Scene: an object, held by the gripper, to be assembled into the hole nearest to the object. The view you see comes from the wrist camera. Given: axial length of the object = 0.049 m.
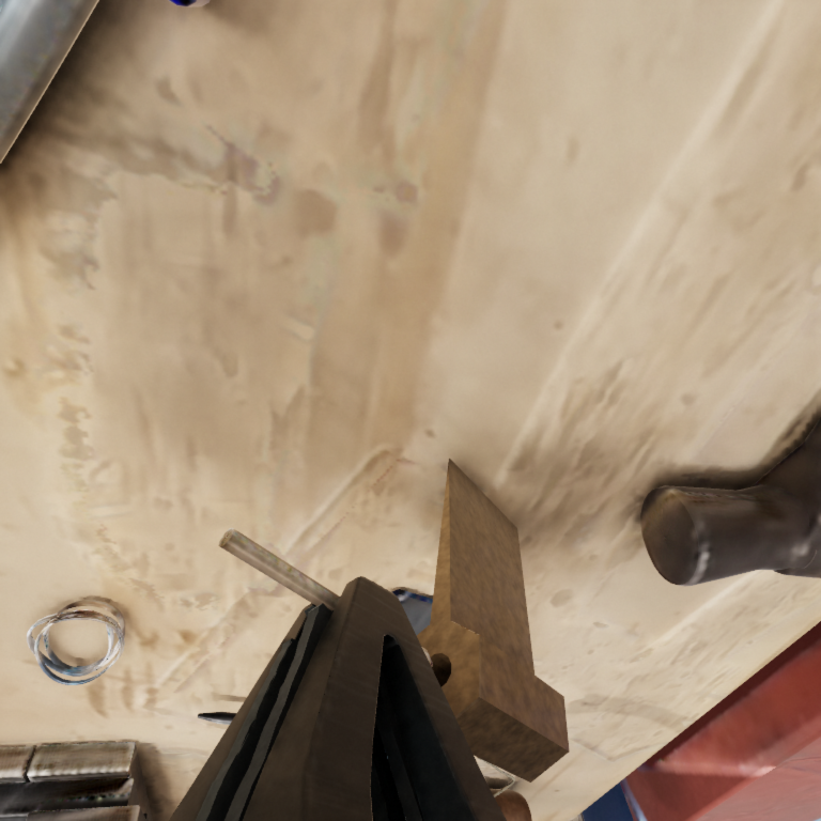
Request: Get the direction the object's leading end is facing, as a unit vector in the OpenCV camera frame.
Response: [0.64, 0.61, 0.47]

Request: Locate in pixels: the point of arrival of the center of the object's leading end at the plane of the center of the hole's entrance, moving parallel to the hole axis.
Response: (468, 688)

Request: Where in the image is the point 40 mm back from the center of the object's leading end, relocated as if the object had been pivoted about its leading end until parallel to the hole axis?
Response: (281, 574)

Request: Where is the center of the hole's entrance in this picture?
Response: (436, 670)

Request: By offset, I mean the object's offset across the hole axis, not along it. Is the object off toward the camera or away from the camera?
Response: toward the camera

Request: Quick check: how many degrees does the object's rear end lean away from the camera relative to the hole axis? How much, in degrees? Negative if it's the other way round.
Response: 6

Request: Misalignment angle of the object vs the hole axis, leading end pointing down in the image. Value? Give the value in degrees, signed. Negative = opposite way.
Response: 1

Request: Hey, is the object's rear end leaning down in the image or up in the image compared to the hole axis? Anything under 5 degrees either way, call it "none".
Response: none

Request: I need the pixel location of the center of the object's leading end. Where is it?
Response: (430, 665)
